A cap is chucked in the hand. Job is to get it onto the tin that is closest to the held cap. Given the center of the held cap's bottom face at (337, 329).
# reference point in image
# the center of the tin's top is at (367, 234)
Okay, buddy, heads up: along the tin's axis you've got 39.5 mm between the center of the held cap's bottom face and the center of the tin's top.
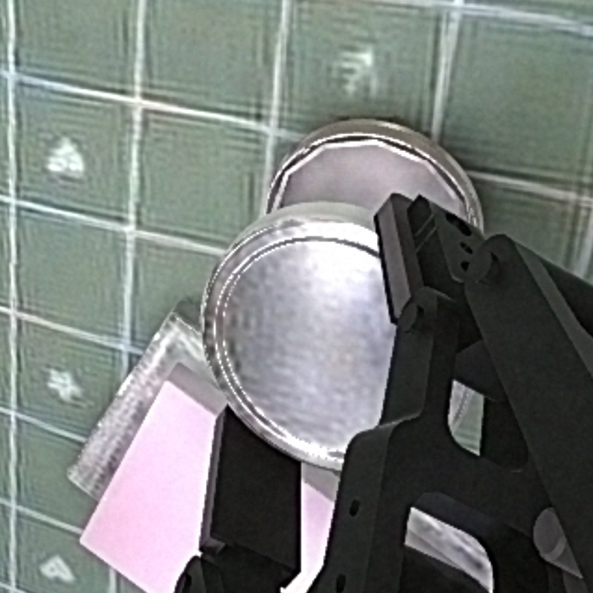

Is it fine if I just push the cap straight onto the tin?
No. Tilt the cap's back end 4.3 deg to the far side, pivoting on its leading end. Shift the cap 4.0 mm to the near side. Then slide it straight on.
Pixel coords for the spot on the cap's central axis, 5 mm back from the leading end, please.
(333, 340)
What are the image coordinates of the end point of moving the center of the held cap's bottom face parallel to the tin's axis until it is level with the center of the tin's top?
(364, 246)
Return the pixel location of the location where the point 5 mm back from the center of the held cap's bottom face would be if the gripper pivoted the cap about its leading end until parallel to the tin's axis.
(333, 342)
